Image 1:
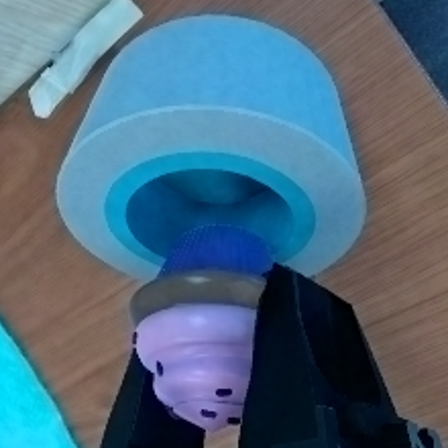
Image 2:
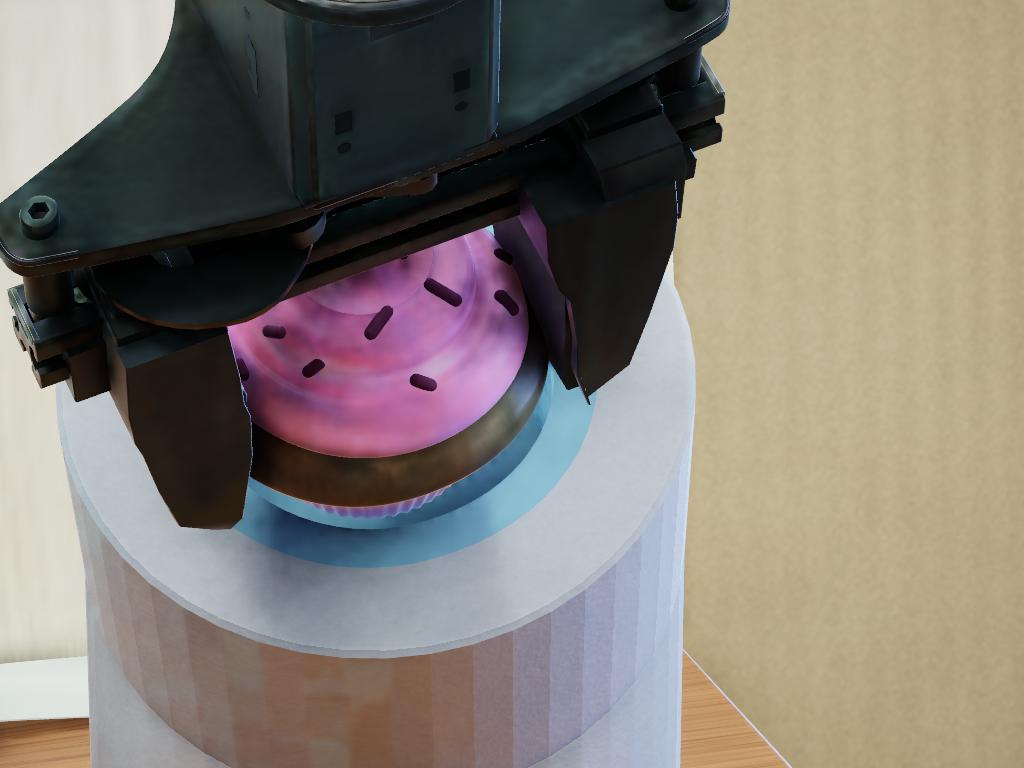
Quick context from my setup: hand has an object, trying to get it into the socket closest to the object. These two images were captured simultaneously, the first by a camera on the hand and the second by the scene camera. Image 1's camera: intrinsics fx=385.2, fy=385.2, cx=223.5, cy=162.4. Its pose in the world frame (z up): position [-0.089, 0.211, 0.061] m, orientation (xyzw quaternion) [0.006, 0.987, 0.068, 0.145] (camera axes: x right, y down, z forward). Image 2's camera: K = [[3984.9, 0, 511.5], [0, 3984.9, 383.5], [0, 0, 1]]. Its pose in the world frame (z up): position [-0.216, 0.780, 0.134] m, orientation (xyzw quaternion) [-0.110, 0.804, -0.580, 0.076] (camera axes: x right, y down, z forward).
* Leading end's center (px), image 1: (221, 249)
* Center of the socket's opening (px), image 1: (210, 226)
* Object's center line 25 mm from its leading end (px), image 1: (218, 325)
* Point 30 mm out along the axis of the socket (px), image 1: (202, 322)
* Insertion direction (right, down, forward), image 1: [0.05, -0.71, 0.70]
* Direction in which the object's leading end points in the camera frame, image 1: [0.04, -0.70, 0.71]
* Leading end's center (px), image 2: (368, 433)
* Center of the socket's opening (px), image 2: (375, 373)
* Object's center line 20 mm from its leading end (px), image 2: (365, 358)
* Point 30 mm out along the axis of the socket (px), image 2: (369, 260)
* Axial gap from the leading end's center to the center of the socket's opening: 2 mm
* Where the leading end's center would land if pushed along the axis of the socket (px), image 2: (368, 438)
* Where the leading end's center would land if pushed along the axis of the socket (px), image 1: (222, 245)
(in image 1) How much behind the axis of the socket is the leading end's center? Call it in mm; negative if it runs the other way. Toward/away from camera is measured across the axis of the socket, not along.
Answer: 10
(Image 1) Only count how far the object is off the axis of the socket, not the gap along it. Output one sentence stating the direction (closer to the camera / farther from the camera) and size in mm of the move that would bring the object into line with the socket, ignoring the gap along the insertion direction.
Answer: Move it 10 mm closer to the camera.
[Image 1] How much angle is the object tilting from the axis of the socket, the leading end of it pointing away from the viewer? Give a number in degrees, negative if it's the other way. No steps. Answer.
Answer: 0.9
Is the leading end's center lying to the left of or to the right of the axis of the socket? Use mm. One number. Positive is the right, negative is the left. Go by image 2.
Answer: -2
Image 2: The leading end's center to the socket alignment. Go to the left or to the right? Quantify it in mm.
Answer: Right, 2 mm
